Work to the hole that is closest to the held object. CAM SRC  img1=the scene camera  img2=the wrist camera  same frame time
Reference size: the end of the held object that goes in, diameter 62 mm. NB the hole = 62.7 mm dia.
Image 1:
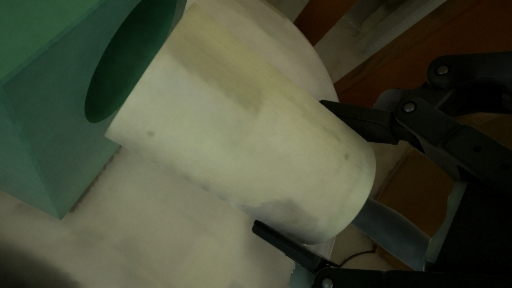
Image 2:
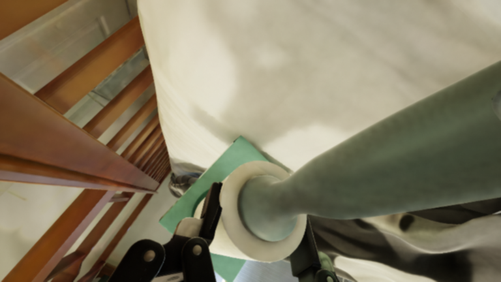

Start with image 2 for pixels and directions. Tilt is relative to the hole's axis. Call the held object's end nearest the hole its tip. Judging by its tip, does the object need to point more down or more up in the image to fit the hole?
up
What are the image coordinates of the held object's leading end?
(222, 220)
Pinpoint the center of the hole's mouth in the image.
(220, 214)
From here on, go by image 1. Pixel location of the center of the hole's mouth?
(135, 57)
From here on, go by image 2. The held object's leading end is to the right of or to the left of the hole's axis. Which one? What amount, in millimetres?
Right, 1 mm
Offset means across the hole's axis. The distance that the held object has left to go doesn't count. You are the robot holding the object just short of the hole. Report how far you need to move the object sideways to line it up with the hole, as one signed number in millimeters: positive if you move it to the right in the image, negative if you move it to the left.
-1 mm
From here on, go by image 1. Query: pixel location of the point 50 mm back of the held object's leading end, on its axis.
(248, 135)
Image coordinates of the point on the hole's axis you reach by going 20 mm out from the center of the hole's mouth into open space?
(178, 84)
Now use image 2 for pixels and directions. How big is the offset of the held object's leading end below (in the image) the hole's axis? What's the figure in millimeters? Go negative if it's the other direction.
5
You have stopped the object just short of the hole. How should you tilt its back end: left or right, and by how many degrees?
Left, 3°
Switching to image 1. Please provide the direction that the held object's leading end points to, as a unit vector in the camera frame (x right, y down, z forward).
[-0.77, -0.52, -0.37]
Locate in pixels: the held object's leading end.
(148, 68)
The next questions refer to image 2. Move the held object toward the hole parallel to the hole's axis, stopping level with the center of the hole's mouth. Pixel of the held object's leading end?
(221, 219)
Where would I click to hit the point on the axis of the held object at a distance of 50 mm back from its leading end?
(239, 214)
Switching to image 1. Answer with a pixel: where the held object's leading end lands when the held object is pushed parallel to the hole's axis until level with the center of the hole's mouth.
(130, 57)
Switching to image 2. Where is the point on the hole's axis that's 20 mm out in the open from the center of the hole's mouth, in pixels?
(225, 216)
